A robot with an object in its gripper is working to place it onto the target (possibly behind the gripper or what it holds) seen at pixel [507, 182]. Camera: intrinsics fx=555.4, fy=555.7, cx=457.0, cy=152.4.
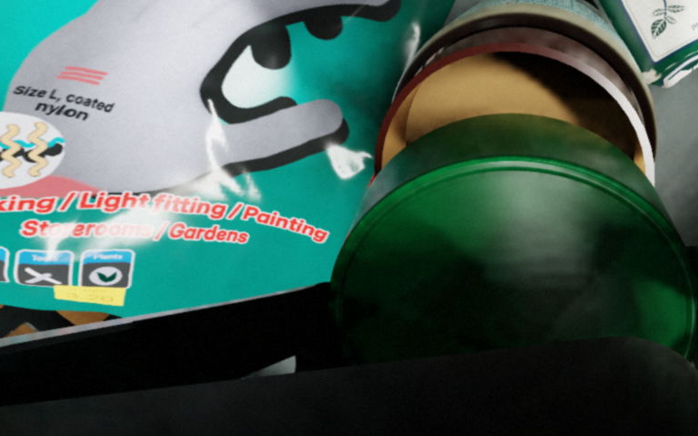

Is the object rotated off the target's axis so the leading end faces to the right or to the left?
Left
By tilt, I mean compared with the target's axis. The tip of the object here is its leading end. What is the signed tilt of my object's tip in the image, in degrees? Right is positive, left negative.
-7°
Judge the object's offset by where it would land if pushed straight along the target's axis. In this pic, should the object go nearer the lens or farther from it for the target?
Nearer
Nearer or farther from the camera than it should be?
farther
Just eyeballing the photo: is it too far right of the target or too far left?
It's too far right.
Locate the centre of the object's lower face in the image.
(508, 263)
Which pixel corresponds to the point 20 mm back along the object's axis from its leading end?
(510, 326)
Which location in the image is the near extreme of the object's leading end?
(539, 114)
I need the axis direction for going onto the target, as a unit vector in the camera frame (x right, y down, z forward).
[0.18, -0.37, 0.91]
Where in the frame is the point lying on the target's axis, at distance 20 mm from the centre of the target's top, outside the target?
(496, 228)
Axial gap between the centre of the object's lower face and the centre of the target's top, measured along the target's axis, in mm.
6 mm
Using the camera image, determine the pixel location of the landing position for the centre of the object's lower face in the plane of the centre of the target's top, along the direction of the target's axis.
(511, 248)
